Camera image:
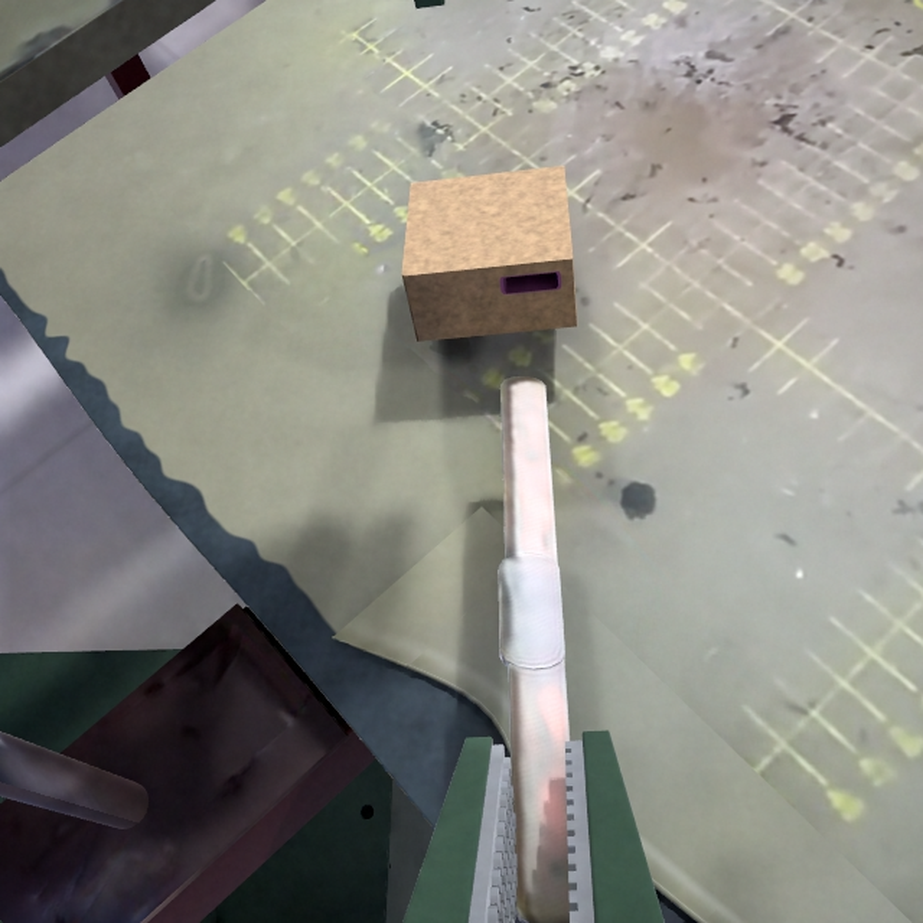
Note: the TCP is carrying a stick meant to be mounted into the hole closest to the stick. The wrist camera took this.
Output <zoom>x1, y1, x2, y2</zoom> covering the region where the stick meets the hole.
<zoom>340, 180, 660, 500</zoom>
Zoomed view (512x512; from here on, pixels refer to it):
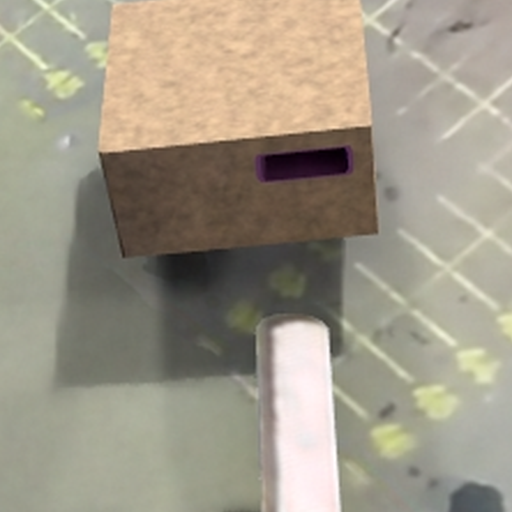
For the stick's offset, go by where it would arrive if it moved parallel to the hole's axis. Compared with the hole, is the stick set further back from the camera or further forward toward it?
Further back
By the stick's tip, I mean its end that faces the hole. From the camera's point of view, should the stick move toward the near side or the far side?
Toward the near side.
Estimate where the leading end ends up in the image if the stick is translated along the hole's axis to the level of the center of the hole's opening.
(287, 212)
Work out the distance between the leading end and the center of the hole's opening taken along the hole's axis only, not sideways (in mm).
25.1 mm
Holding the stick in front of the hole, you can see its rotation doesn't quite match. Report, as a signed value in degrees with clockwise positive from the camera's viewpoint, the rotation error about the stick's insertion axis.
+10 degrees
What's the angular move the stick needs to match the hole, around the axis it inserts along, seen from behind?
10 degrees counterclockwise
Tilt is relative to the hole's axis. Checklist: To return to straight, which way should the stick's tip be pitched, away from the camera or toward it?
The tip should be pitched 3° away from the camera.
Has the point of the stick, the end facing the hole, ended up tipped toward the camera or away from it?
Toward the camera
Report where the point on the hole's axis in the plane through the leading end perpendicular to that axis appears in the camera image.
(309, 269)
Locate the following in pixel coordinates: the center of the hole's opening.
(304, 164)
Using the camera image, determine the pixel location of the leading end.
(291, 317)
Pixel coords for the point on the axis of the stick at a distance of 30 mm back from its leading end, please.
(298, 469)
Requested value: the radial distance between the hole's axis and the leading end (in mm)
10.0 mm
